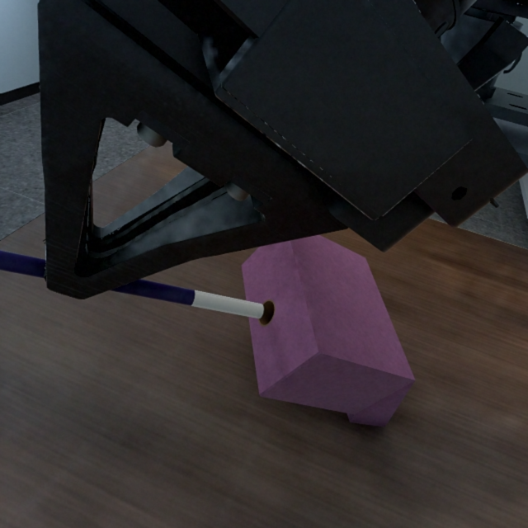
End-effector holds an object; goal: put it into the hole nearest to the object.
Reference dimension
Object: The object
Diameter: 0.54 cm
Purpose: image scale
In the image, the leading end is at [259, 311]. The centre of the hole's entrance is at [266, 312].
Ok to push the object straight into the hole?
Not yet. Swing the object's rear end 6.1° toward the top of the picture and 5.7° nearer to the camera, pivoting on its leading end. Then guide it straight in.
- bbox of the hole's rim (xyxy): [259, 300, 274, 324]
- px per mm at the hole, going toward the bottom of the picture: 2.8
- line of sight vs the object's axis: 62.7°
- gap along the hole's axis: 2.9 mm
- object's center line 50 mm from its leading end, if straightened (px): [127, 267]
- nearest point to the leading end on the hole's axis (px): [260, 310]
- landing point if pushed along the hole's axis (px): [266, 313]
